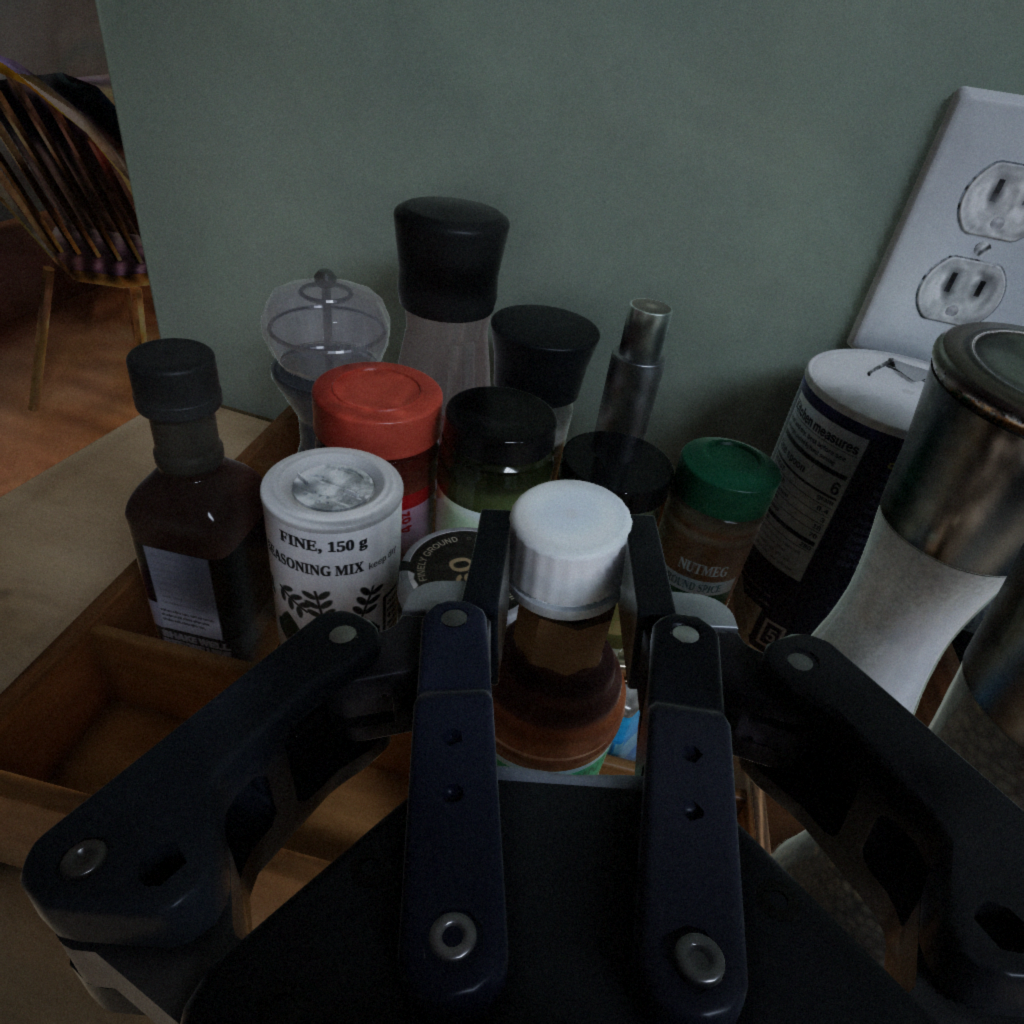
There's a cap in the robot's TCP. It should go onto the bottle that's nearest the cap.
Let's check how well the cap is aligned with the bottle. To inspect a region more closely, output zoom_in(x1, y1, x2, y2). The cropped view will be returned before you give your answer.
zoom_in(420, 440, 630, 650)
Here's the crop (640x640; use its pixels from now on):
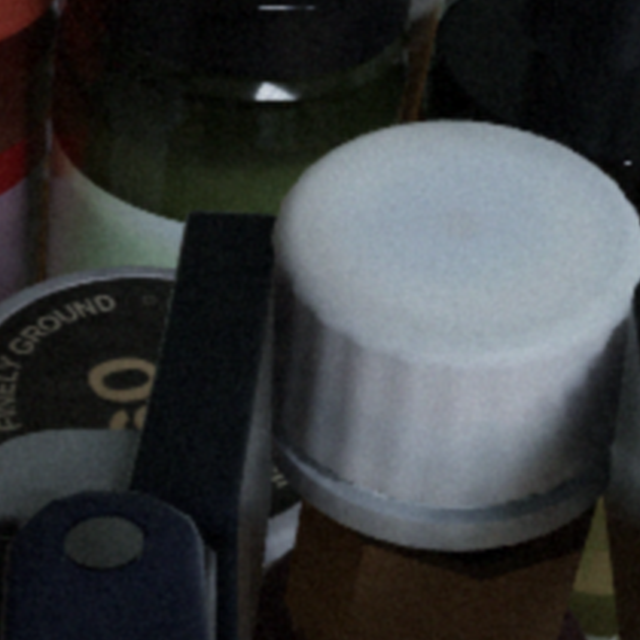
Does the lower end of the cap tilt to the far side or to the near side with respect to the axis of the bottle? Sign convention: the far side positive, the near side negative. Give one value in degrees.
4
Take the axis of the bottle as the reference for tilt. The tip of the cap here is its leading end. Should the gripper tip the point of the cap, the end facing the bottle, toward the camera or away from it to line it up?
Toward the camera
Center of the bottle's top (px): (458, 466)
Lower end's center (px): (443, 409)
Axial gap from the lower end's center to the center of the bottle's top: 6 mm
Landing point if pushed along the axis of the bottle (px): (432, 461)
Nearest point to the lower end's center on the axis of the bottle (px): (470, 414)
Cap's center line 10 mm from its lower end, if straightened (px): (465, 314)
